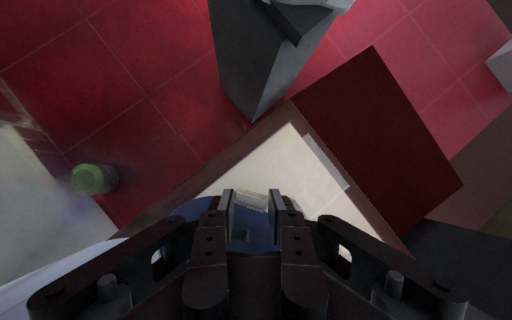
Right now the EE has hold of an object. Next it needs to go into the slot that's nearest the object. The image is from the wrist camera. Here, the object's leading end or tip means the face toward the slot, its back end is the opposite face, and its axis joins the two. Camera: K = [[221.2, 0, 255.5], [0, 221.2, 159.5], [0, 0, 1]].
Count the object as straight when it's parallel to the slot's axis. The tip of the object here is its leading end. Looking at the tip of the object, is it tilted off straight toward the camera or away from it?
Toward
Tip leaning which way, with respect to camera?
Toward the camera.
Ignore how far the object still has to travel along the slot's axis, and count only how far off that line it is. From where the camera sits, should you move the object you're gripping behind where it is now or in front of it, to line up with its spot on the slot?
In front
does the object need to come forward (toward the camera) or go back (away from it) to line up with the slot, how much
forward, 12.1 mm
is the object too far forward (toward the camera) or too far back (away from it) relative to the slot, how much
too far back, 12.1 mm
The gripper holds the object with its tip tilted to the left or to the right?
The tip is tilted to the right.
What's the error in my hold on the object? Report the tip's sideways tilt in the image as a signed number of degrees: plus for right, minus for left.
10°
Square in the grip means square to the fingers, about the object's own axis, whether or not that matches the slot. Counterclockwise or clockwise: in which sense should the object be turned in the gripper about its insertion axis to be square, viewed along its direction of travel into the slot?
Counterclockwise
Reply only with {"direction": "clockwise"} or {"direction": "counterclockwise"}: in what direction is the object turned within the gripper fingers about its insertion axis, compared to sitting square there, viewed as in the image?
{"direction": "clockwise"}
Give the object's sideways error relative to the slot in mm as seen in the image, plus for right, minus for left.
+13.0 mm
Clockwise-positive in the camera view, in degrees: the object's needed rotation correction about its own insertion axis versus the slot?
-26°
